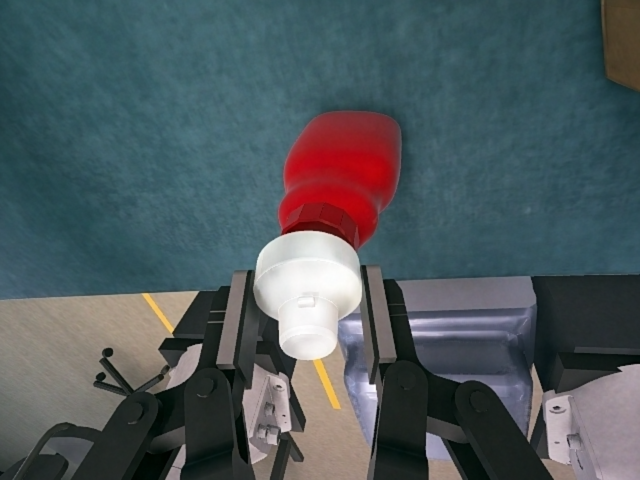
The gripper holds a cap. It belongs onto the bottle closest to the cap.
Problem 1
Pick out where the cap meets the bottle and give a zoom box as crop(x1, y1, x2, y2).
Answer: crop(240, 130, 450, 340)
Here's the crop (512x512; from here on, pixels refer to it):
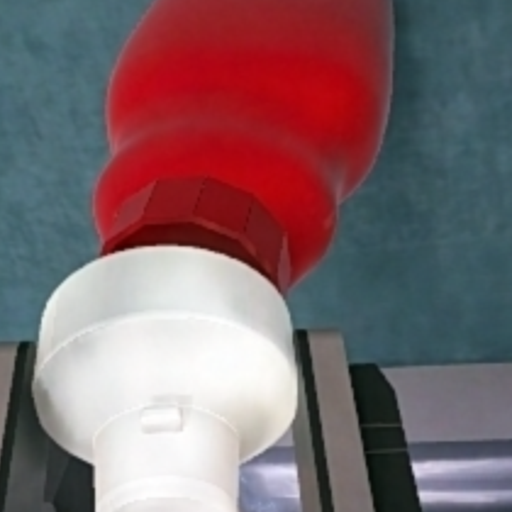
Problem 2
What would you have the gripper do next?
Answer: Tilt the cap's rear end 13.5° left and 4.2° towards the camera, pivoting on its leading end. Move the cap 1.3 mm right and 2.7 mm away from the camera. Then guide it straight on.
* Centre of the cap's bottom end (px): (166, 334)
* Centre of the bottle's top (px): (186, 296)
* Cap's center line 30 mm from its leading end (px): (166, 494)
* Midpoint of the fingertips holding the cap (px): (167, 395)
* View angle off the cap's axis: 48.8°
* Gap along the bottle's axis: 14.2 mm
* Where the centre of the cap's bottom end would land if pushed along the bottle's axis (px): (183, 283)
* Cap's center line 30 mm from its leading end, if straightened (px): (120, 475)
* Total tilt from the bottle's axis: 14.2°
